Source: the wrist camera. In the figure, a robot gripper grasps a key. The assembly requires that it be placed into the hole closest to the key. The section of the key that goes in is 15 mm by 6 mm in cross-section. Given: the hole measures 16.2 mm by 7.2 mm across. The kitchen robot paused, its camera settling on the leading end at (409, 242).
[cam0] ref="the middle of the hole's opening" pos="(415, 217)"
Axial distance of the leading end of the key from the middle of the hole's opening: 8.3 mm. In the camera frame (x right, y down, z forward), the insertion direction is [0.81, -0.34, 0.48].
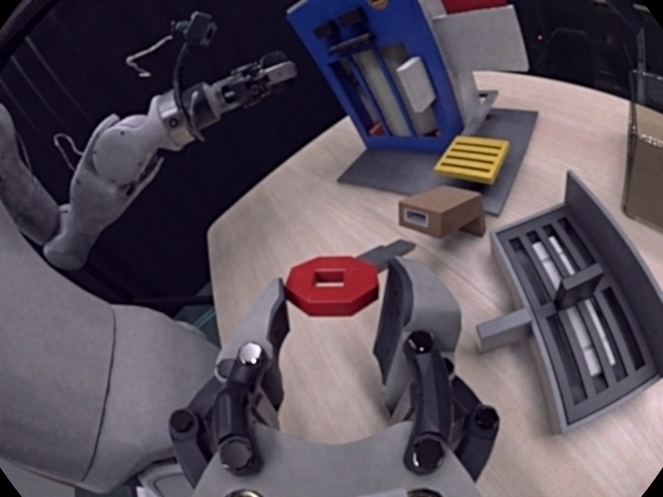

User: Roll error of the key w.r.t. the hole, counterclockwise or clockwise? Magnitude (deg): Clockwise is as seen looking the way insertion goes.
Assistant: 0°

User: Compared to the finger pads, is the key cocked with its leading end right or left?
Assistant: right

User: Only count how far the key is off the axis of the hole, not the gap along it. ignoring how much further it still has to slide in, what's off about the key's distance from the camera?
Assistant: it's too far

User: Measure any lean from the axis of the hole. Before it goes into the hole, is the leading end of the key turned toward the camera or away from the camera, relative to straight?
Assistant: away

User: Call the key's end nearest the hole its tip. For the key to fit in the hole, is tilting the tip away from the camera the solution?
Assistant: No

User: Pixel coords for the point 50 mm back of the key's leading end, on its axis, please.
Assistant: (354, 271)

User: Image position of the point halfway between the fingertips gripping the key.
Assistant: (332, 283)

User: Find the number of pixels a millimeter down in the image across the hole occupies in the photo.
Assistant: 1.6

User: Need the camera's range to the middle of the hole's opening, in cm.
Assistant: 17.4 cm

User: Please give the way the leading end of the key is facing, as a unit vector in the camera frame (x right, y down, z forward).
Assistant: [0.74, -0.30, 0.59]

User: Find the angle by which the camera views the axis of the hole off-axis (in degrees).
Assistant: 42°

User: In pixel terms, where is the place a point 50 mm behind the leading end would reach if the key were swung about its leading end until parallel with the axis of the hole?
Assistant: (347, 274)

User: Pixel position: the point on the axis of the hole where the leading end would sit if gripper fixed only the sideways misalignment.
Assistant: (407, 221)
